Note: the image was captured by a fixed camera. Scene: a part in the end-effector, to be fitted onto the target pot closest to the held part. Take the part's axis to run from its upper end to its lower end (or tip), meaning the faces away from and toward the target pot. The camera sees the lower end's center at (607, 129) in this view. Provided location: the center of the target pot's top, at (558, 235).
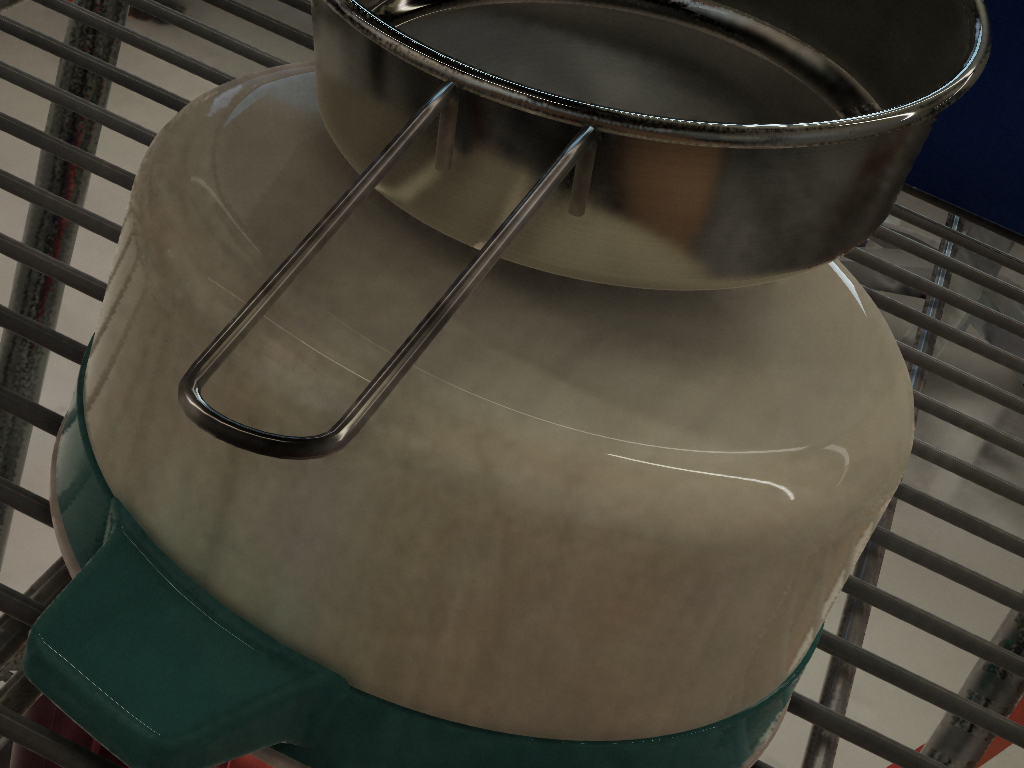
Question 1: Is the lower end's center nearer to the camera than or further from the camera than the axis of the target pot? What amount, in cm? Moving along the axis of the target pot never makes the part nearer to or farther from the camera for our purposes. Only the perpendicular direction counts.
Further, 1.38 cm
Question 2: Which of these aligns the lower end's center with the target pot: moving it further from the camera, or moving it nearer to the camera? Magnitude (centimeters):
Nearer, 1.38 cm
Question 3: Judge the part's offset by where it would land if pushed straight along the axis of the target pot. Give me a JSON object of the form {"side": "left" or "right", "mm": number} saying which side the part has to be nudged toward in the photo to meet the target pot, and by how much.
{"side": "left", "mm": 0.9}
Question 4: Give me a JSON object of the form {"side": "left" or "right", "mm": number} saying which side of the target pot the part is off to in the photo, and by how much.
{"side": "right", "mm": 0.9}
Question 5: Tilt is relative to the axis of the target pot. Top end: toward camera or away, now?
toward
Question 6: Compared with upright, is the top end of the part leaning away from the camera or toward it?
toward
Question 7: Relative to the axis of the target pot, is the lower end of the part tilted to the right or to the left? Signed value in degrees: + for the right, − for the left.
9
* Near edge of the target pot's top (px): (483, 420)
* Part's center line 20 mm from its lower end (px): (632, 8)
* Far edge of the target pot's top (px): (610, 107)
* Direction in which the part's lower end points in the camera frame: [-0.15, 0.78, 0.61]
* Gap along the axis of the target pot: 1.28 cm
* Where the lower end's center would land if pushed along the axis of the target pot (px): (578, 201)
